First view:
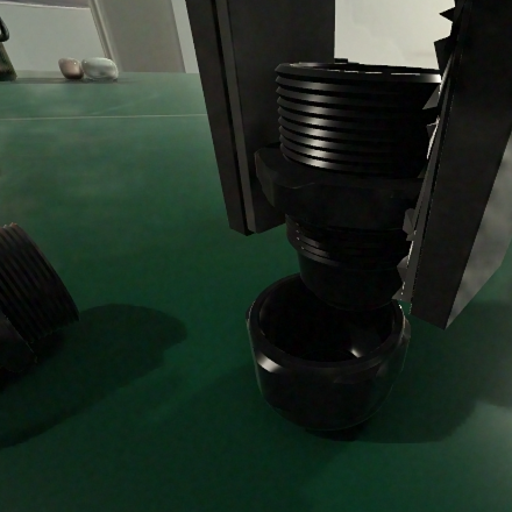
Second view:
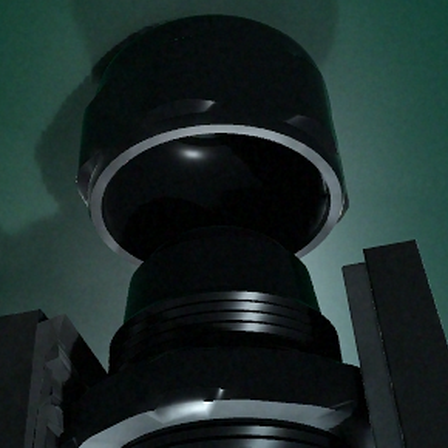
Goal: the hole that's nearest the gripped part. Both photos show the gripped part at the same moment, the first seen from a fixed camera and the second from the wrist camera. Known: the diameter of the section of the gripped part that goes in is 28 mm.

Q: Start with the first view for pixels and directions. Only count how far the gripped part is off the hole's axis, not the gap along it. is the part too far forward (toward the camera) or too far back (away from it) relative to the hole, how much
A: too far back, 5.4 mm

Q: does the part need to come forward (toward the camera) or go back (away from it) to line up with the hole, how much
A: forward, 5.4 mm

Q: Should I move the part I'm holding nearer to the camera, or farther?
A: I should move it nearer.

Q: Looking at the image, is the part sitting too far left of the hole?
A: No

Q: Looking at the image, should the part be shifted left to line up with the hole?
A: Yes
